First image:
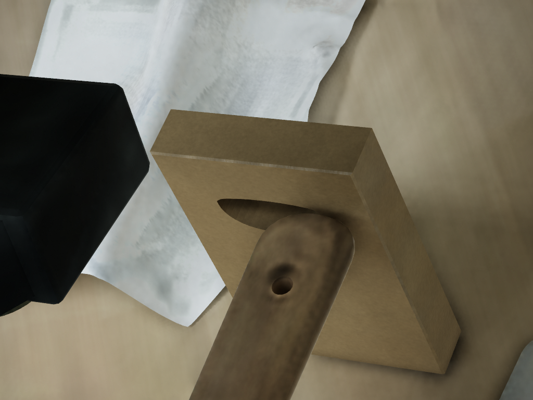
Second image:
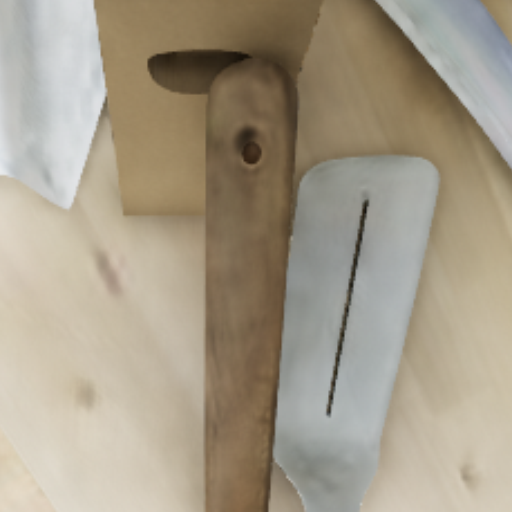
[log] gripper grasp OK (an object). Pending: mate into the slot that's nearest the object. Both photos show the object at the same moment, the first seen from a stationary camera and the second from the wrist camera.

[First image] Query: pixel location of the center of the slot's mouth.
(272, 217)
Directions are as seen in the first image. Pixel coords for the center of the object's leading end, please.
(319, 224)
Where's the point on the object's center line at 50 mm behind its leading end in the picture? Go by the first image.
(252, 377)
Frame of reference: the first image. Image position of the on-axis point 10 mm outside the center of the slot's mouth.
(259, 246)
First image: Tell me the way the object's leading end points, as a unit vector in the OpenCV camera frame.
[0.36, -0.78, 0.52]
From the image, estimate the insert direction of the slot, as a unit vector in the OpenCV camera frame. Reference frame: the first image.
[0.36, -0.79, 0.51]
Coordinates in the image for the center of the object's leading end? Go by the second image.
(252, 74)
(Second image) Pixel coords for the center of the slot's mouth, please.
(198, 73)
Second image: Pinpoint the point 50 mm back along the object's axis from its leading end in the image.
(244, 257)
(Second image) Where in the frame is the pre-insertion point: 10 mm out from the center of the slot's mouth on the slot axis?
(197, 111)
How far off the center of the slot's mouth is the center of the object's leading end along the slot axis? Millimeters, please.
2.2 mm
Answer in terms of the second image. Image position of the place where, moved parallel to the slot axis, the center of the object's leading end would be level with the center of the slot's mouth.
(252, 65)
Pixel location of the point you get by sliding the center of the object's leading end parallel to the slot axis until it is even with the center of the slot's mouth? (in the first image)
(322, 218)
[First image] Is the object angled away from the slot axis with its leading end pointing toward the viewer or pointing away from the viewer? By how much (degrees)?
away, 1°
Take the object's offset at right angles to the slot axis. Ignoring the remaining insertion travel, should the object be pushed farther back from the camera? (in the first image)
Yes.
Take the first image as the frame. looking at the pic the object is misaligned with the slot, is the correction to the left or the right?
to the left
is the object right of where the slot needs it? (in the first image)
yes
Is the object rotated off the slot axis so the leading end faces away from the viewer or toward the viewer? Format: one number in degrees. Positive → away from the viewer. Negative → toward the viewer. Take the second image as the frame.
1
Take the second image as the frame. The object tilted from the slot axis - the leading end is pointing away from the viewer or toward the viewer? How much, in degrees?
away, 1°
